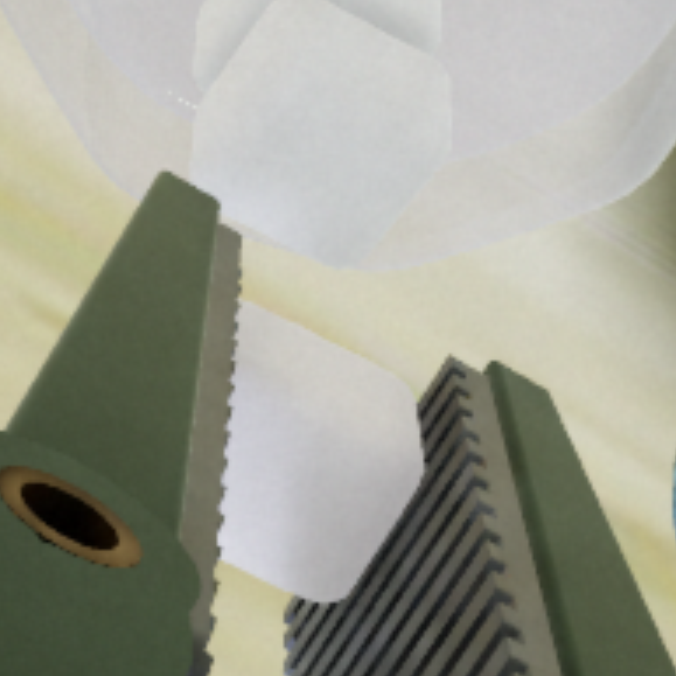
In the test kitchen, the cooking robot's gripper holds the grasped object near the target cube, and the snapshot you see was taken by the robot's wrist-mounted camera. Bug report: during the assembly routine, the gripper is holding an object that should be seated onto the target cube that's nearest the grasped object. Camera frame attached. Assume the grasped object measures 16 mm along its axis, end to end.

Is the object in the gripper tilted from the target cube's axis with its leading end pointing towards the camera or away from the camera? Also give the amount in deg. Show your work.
If it were straight, the object would be seen about 42° from end-on
It's seen about 19° from end-on
Its rear end leans 42 - 19 = 23° towards the camera, so its leading end points away from the camera
Answer: 23° away
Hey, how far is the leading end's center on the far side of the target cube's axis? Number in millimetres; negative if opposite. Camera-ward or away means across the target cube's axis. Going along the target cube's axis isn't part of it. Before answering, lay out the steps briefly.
Leading end at (280, 406), target cube at (318, 180)
Gap along the axis ≈ 26.1 mm
Pushed straight on, it lands at (293, 176)
Its miss has a component of 2.3 px towards the camera
Scale that way ≈ 10.49 px/mm
Offset = 2.3 / 10.49 = 0.2 mm
Answer: -0.2
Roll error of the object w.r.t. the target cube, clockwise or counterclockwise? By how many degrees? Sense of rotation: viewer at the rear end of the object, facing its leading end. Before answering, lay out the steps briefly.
Across its leading end, its midline runs from (178, 356) to (381, 457)
Matched to the target cube, that would run from (183, 348) to (376, 464)
So it's rolled about 5° counterclockwise
Answer: 5° counterclockwise
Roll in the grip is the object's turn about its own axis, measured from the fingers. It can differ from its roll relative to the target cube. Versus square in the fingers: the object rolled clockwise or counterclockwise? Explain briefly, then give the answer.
Across its leading end, its midline runs from (178, 356) to (381, 457)
Square in the fingers, that would run from (181, 350) to (378, 462)
So it's rolled about 3° counterclockwise
Answer: counterclockwise
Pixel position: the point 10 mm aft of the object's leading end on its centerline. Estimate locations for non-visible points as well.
(278, 457)
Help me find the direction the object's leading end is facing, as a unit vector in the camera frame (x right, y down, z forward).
[0.03, -0.29, 0.96]
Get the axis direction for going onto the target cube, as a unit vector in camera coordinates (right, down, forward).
[0.05, -0.64, 0.76]
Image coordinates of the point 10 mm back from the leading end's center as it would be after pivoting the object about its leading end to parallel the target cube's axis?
(274, 510)
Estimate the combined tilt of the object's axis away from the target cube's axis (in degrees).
23
